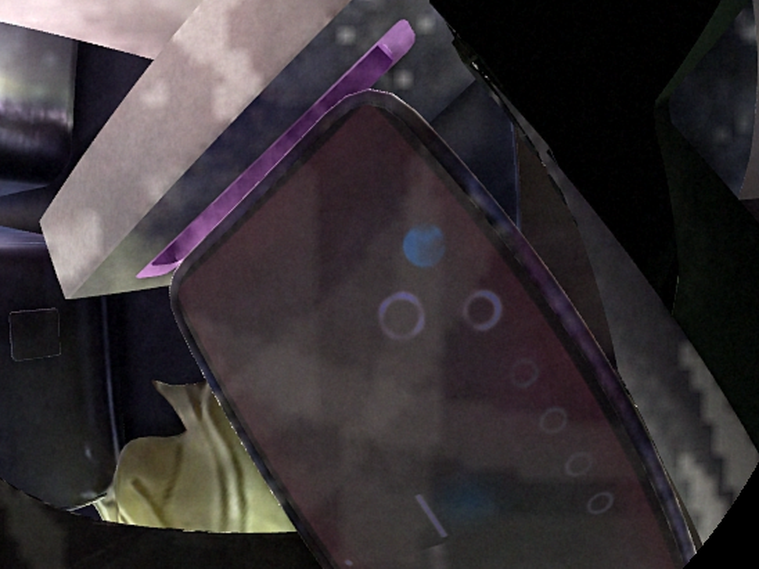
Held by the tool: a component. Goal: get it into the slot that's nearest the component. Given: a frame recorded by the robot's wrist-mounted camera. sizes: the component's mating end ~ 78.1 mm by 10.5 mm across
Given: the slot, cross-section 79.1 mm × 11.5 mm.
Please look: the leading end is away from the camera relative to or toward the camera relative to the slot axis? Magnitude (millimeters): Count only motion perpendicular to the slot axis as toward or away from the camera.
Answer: Away, 4.3 mm
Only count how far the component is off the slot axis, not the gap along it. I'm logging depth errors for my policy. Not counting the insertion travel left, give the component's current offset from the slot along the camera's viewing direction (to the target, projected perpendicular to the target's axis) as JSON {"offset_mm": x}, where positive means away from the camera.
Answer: {"offset_mm": 4.3}
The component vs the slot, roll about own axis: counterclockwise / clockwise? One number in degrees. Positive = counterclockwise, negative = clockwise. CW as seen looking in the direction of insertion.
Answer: 1
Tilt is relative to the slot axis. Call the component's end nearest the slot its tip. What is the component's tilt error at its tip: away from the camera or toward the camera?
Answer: The tip is off by 4° away from the camera.
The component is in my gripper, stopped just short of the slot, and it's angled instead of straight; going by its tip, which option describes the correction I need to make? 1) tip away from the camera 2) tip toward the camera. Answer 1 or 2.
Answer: 2
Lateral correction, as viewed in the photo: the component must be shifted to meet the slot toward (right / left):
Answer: Right
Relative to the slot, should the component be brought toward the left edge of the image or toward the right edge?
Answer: It should be brought toward the right edge.
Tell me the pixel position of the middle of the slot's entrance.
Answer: [262, 172]
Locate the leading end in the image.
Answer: [257, 192]
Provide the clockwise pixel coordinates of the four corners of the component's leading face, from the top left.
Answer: [345, 86], [362, 99], [193, 268], [167, 270]
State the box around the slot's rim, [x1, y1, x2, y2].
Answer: [148, 40, 396, 266]
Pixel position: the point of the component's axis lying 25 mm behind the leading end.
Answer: [314, 280]
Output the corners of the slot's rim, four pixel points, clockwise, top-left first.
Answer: [148, 266], [382, 40], [396, 59], [178, 263]
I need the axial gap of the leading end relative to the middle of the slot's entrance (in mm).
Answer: 1.8 mm
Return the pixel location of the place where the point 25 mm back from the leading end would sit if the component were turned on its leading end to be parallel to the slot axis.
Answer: [314, 281]
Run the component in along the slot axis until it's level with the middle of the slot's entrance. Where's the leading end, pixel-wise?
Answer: [253, 187]
